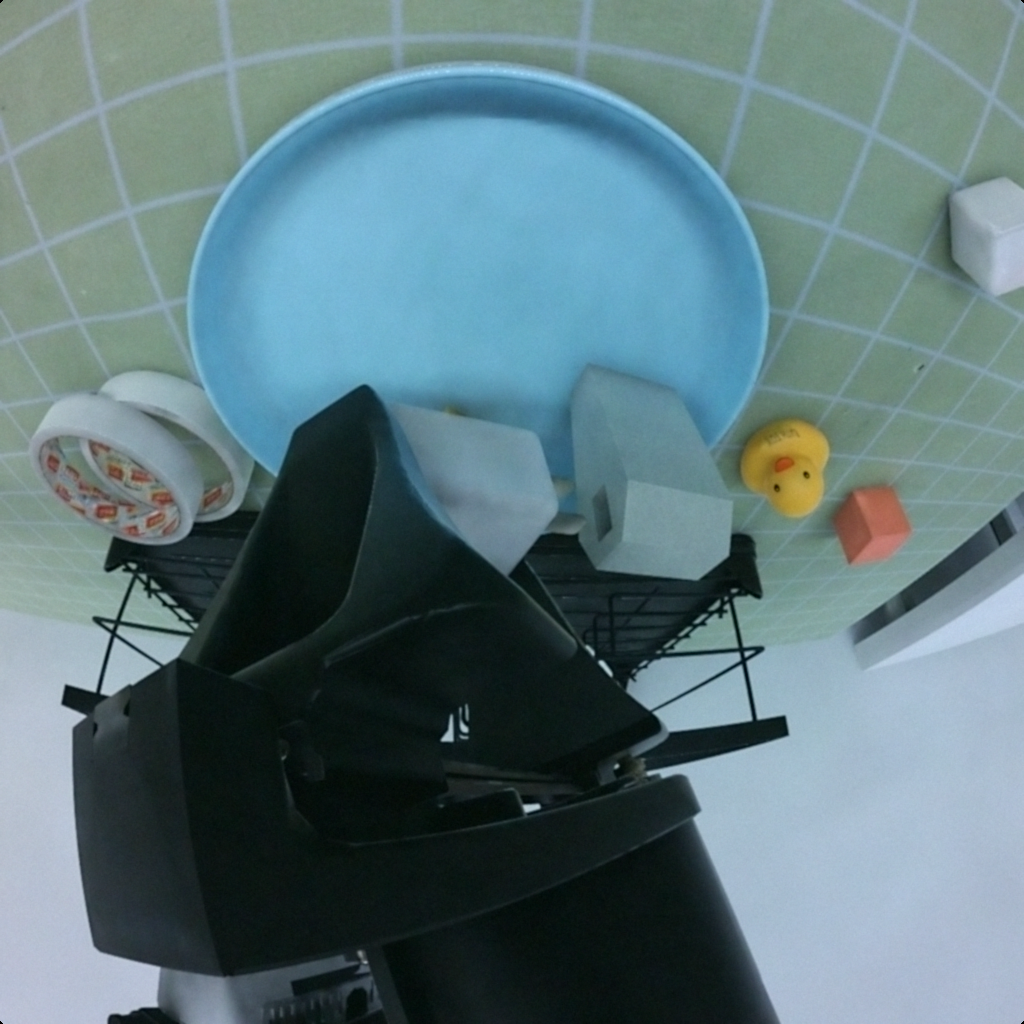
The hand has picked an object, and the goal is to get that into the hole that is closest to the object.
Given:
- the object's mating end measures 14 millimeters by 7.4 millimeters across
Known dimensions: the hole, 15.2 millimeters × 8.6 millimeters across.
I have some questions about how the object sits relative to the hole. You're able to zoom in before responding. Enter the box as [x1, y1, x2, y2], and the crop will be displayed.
[400, 370, 670, 640]
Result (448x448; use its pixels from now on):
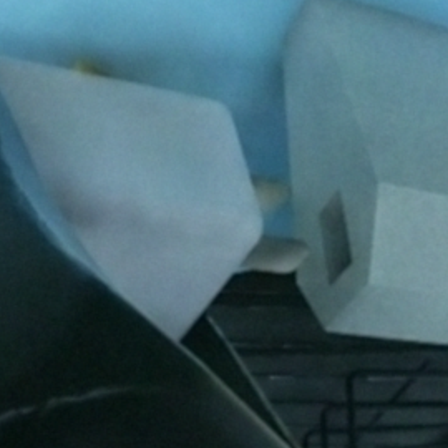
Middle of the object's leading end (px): (292, 227)
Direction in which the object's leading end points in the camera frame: [0.89, 0.13, 0.43]
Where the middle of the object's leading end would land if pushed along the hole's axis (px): (333, 233)
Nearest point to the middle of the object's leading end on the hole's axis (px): (293, 230)
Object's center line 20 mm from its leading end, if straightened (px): (178, 208)
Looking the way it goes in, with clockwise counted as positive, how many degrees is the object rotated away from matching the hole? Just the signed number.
-6
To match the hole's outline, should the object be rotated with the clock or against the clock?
with
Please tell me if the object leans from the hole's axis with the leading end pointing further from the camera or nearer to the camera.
Further
